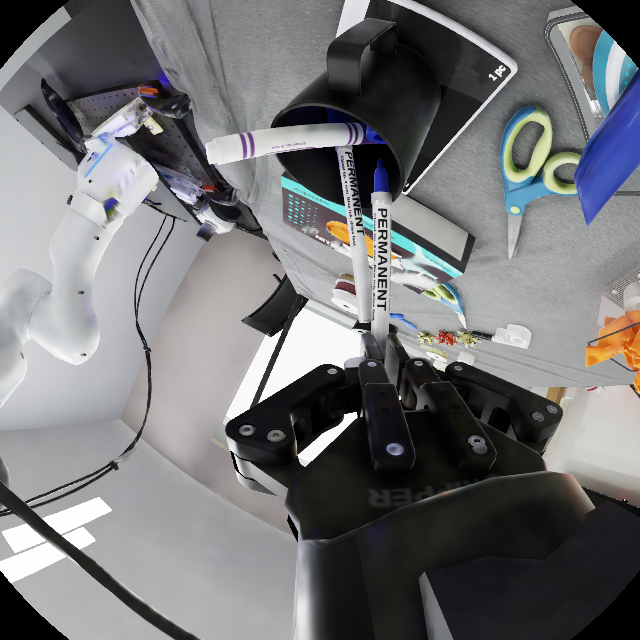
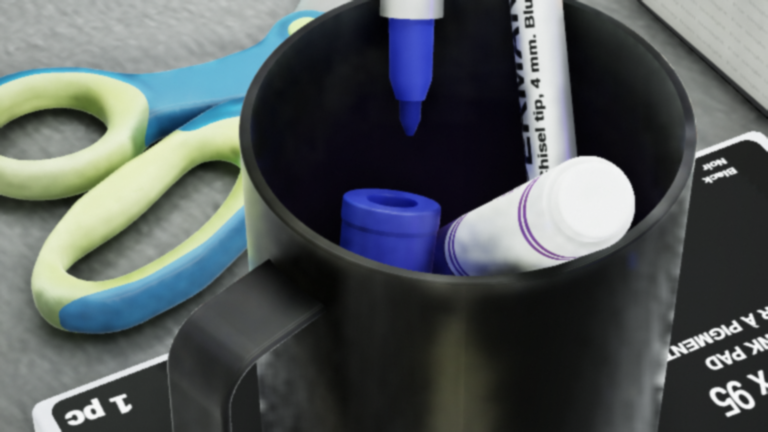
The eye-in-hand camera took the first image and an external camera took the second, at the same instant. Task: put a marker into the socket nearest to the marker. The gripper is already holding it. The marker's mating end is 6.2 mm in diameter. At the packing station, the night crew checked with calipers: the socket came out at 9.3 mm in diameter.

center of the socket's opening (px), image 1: (381, 138)
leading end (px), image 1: (380, 158)
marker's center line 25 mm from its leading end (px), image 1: (381, 197)
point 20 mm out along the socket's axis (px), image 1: (379, 168)
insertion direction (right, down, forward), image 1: [0.09, -0.97, -0.24]
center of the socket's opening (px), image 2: (392, 200)
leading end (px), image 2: (409, 135)
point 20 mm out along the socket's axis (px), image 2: (403, 99)
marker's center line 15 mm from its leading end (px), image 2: (411, 57)
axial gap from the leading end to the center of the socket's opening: 12.9 mm
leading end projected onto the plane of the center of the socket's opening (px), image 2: (402, 200)
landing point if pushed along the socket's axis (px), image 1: (381, 139)

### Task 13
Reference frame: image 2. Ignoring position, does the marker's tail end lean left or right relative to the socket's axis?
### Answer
left

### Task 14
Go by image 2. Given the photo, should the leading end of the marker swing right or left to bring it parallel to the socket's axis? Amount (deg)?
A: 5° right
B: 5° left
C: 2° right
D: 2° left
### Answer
B

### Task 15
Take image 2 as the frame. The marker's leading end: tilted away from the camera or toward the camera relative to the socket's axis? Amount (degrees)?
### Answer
toward, 3°

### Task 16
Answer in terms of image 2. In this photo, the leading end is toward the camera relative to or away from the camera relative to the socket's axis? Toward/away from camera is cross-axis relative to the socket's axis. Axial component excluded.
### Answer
away

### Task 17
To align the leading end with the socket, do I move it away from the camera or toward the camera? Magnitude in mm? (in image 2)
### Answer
toward, 1.5 mm

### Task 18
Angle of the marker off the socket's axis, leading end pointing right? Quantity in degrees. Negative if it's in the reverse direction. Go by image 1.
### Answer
-6

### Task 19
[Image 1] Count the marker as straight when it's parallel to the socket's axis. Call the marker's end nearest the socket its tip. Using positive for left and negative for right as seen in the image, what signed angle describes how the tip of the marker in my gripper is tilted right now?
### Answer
6°
